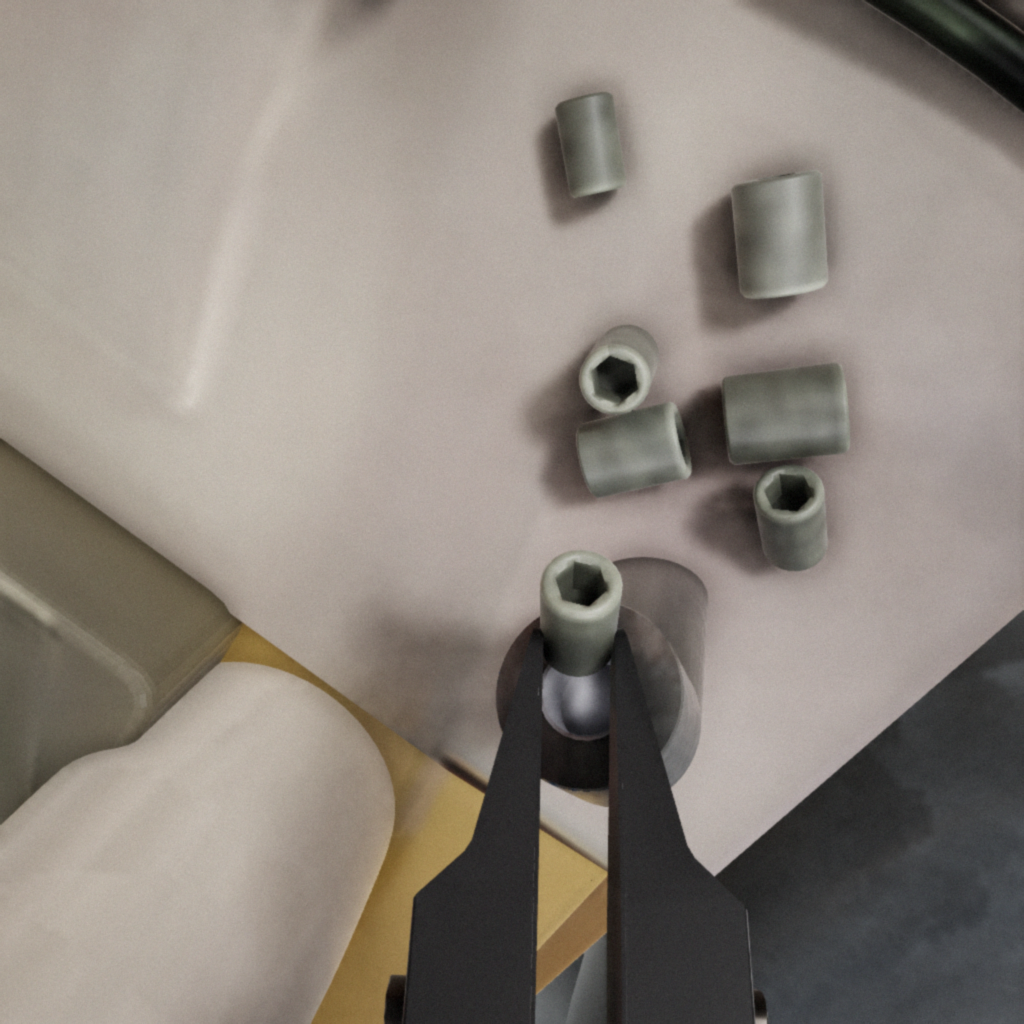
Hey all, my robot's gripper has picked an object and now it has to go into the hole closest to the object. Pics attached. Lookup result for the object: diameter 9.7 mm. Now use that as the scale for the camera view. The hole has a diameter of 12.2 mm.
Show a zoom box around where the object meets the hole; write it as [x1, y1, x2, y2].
[440, 500, 690, 750]
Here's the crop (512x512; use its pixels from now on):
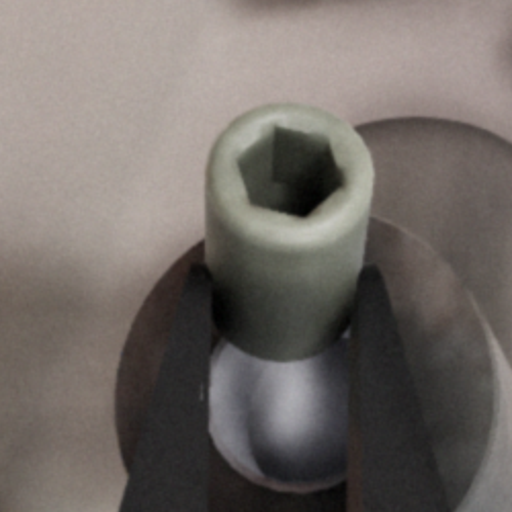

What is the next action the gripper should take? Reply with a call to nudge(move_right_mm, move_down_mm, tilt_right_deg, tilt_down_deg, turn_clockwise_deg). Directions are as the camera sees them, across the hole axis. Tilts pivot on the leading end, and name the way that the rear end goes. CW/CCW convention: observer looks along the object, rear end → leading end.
nudge(-0.4, 4.7, -15, 11, 0)
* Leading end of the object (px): x=280, y=297
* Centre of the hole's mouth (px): x=299, y=391
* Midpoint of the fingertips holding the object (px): x=282, y=248
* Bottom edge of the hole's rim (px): x=302, y=484
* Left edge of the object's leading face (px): x=205, y=294
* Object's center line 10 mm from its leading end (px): x=285, y=222
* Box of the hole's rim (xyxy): [210, 301, 389, 484]
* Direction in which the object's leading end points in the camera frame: [0.03, 0.57, 0.82]
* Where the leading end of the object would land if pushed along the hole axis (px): x=303, y=322
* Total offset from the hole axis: 4.7 mm
